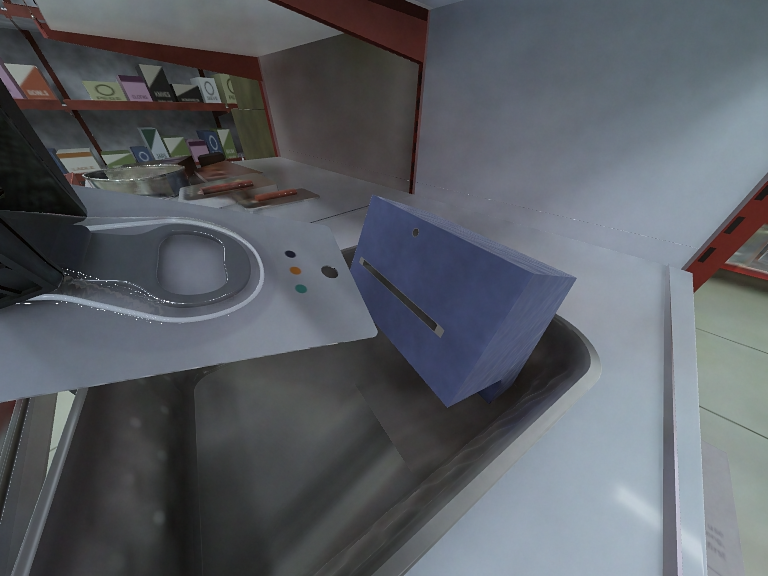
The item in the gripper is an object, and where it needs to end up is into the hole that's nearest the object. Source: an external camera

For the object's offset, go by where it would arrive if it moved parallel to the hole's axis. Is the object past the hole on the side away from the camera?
No
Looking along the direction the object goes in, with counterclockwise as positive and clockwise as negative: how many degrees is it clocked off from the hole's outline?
-19°
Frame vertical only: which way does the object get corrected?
Toward the bottom
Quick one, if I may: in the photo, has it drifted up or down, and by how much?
Up, 8.6 mm
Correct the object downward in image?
Yes
